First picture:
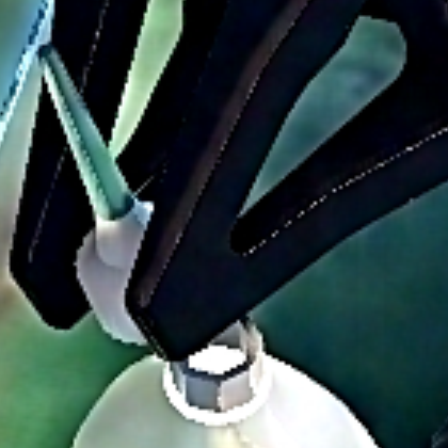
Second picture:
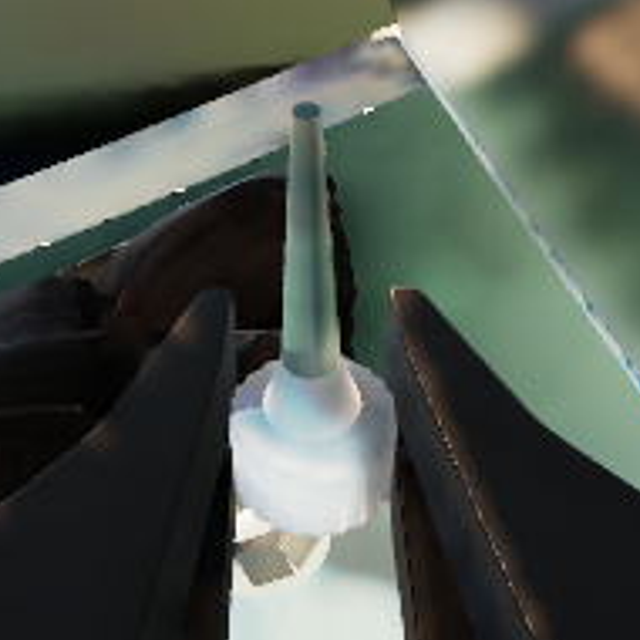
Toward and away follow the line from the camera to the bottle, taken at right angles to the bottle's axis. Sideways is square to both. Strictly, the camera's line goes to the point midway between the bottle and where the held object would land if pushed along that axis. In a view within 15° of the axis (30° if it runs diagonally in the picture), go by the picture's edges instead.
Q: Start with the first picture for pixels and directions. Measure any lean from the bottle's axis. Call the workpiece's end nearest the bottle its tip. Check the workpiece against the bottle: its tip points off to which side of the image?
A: Right
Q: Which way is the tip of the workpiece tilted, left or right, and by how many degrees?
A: Right, 12 degrees
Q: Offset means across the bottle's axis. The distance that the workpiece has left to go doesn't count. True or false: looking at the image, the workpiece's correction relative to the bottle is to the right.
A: True
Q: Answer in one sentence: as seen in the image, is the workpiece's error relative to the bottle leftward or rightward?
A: Its error is leftward.
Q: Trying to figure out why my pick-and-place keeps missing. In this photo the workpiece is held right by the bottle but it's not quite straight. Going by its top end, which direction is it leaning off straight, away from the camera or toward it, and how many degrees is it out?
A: Away from the camera, 7°
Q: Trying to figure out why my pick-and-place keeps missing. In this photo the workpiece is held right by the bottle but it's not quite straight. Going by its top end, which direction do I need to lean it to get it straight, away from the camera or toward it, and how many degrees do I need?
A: Toward the camera, 7°
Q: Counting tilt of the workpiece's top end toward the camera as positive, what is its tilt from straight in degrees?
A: -7°
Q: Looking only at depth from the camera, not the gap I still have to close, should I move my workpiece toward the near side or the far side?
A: Toward the near side.
